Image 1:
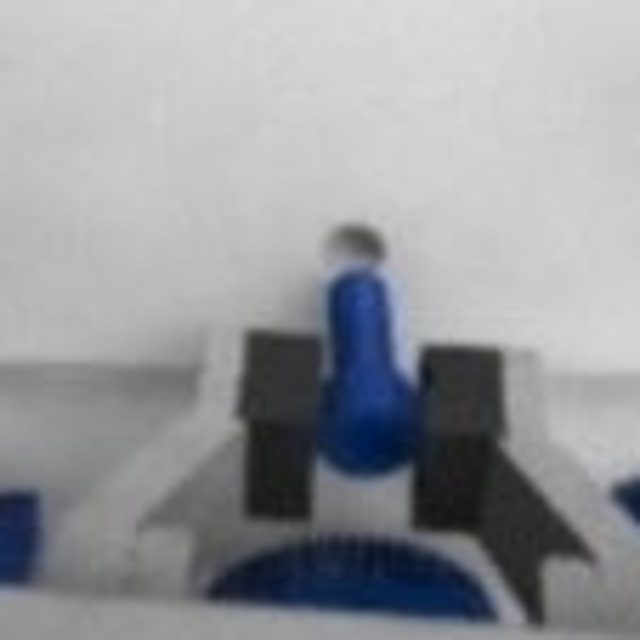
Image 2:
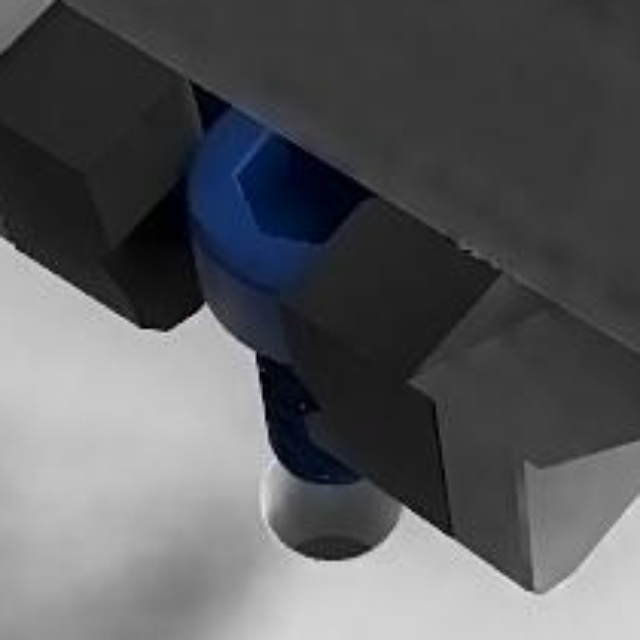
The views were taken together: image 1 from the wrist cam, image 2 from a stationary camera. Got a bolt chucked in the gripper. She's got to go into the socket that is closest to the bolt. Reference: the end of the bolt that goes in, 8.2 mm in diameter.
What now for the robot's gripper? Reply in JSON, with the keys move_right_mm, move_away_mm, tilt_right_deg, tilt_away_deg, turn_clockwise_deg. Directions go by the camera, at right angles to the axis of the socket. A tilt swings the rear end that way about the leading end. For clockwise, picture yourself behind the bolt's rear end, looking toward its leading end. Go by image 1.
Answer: {"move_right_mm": -0.4, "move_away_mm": -0.2, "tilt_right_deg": 0, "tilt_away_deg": -4, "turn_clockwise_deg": 0}

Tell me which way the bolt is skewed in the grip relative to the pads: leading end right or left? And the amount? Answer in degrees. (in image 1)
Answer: left, 5°

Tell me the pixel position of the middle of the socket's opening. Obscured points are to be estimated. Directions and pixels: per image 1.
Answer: (352, 252)

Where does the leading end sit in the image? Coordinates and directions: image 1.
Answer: (358, 292)

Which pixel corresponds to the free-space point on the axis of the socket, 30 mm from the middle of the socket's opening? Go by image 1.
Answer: (362, 391)

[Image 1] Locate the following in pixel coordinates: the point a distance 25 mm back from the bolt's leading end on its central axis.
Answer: (367, 427)

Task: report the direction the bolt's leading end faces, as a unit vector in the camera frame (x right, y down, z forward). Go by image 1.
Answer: [-0.02, -0.64, 0.77]

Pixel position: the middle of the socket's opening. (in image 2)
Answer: (331, 497)

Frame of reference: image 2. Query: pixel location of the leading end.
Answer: (334, 431)

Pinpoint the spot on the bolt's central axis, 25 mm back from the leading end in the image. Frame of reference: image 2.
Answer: (313, 213)

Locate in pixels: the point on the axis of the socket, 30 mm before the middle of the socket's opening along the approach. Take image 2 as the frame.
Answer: (331, 230)

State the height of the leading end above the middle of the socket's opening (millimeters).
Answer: 9.3 mm

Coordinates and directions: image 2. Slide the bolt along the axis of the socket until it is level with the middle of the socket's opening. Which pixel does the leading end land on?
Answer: (334, 502)

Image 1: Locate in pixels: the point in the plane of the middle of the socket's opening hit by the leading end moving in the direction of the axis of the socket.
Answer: (355, 253)

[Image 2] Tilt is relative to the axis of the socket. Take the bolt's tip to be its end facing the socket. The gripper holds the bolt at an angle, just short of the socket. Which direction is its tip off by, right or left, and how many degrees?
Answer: Right, 3 degrees

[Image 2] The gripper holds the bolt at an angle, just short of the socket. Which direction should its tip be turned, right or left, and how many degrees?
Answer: Left, 3 degrees

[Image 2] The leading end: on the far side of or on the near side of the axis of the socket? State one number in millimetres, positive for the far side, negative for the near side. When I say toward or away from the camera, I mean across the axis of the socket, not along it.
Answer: -0.4
